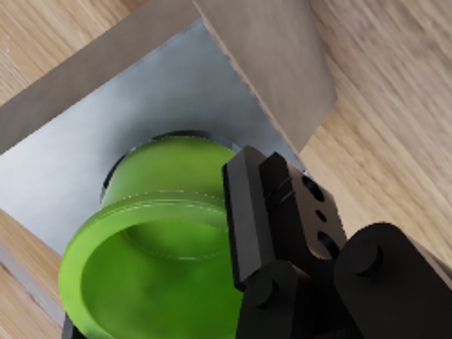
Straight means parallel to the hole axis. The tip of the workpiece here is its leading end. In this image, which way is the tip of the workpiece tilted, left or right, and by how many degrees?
Right, 14 degrees
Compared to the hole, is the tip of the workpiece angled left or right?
Right.
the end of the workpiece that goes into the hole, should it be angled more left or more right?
left
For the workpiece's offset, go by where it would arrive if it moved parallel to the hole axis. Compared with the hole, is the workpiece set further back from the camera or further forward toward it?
Further forward
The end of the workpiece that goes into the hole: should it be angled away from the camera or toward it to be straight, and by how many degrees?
Toward the camera, 8°
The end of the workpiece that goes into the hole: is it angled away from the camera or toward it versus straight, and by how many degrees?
Away from the camera, 8°
